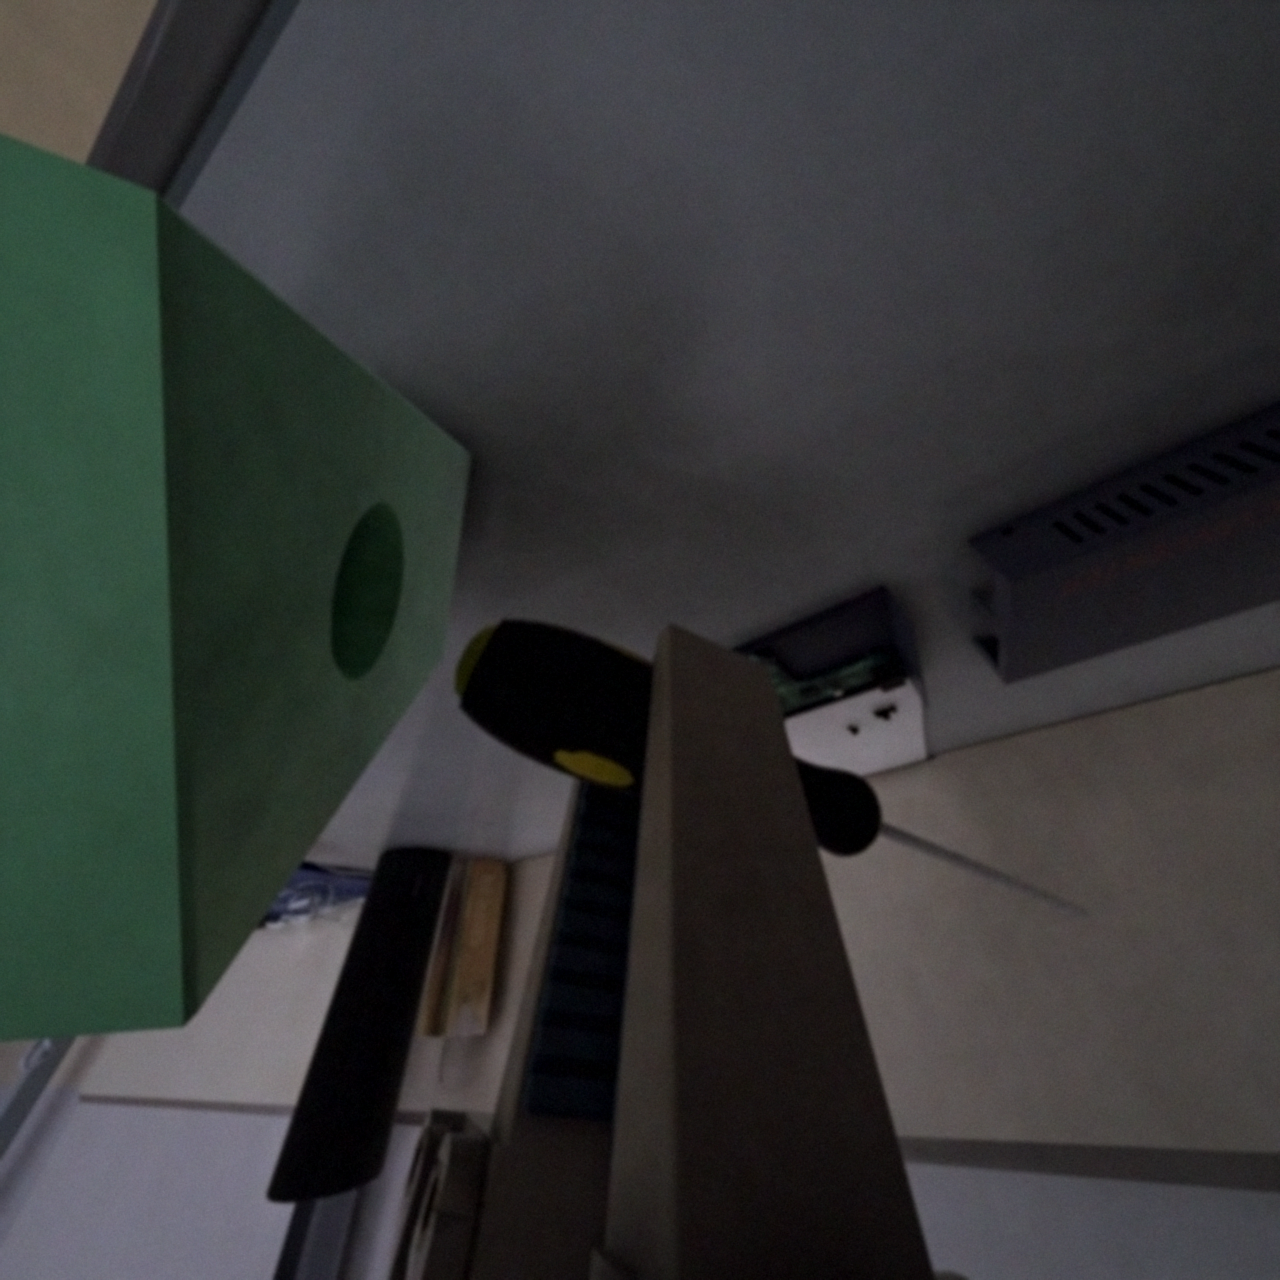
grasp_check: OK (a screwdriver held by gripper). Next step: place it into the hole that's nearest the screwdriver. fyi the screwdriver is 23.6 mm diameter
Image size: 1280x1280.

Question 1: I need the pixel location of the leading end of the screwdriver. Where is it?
(462, 654)

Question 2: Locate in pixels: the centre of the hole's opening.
(374, 592)

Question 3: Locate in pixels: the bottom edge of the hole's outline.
(355, 681)

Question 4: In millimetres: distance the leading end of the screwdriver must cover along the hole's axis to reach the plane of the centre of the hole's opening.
13.6 mm

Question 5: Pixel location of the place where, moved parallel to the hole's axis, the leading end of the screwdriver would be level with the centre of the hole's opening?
(366, 639)

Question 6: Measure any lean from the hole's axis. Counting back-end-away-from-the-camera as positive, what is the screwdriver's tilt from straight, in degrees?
-3 degrees

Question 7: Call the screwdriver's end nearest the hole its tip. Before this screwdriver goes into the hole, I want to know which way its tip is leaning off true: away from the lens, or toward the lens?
Away from the lens

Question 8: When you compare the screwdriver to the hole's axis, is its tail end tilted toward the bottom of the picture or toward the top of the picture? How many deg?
down, 15°

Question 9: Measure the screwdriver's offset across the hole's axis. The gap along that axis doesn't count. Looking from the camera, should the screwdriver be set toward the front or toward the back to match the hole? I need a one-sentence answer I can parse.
It should be set toward the front.

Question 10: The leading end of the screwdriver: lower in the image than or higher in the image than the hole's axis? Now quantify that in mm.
lower, 7.2 mm

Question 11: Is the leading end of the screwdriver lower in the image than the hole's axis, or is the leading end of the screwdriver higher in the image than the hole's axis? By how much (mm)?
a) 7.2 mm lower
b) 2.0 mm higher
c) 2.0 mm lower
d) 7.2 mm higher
a
